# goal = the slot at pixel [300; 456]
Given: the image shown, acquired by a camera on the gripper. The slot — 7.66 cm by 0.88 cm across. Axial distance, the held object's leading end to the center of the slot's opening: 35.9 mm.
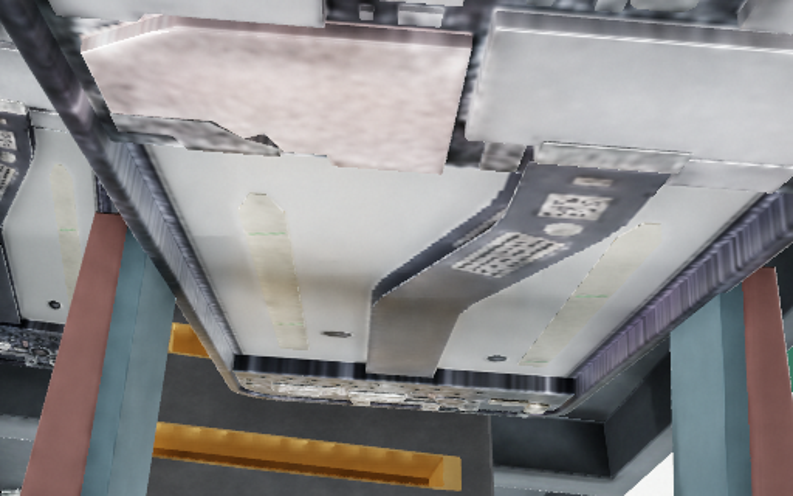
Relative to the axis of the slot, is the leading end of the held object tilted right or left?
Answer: Right
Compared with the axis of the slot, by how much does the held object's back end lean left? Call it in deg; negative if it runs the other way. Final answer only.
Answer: 4
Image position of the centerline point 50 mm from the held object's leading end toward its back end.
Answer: (414, 337)
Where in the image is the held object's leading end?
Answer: (399, 393)
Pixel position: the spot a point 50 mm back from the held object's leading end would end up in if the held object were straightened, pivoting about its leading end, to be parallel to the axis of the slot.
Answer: (460, 272)
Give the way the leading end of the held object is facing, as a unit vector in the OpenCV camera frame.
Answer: [-0.05, 0.35, 0.93]
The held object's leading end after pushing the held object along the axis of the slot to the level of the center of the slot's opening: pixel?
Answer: (368, 455)
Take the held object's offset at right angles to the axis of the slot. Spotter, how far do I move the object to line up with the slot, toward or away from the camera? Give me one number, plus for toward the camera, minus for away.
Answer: +7.8 mm
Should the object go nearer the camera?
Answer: Yes
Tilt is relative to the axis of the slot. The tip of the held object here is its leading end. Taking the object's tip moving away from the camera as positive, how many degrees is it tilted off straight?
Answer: 18°
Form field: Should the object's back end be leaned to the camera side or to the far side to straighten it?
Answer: The back end should be leaned 18° to the far side.
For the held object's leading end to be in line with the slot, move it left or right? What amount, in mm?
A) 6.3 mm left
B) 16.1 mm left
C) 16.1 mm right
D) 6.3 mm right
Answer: B
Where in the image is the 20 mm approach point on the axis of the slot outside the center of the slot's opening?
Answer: (312, 423)
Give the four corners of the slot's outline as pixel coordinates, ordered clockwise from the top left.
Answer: (153, 423), (443, 457), (443, 488), (146, 455)
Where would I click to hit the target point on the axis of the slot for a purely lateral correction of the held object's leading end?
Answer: (322, 393)
